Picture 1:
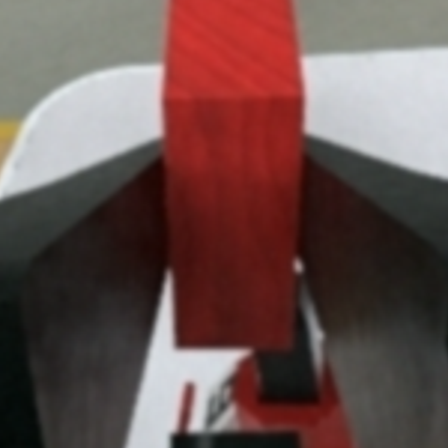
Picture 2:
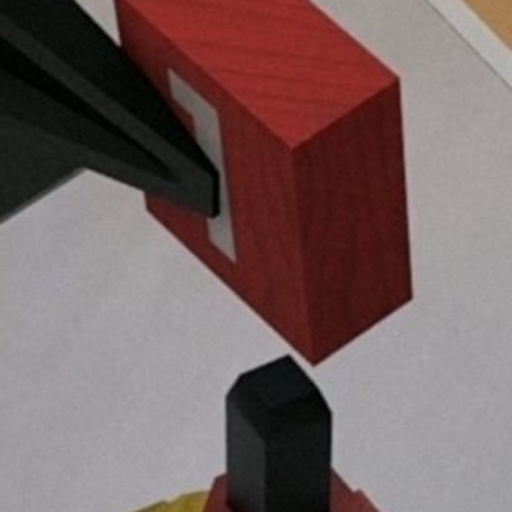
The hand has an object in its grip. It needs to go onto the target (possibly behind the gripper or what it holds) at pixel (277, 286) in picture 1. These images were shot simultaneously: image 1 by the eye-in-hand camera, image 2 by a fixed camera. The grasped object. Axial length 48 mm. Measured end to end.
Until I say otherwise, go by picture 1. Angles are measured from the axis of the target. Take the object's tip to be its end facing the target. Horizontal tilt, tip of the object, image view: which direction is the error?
Left
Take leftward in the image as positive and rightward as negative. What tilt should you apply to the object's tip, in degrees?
-8.8°
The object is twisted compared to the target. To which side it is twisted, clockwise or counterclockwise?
Counterclockwise
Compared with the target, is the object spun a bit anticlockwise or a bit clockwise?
anticlockwise
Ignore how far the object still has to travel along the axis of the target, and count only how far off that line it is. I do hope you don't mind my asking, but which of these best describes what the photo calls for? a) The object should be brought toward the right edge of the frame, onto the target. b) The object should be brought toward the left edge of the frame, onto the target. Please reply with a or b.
a
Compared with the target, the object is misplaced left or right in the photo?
Left
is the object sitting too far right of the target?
no
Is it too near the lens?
Yes
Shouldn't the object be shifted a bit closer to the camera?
No
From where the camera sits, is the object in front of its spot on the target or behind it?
in front
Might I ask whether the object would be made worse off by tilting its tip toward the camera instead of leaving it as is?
Yes
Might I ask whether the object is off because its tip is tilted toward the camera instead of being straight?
Yes
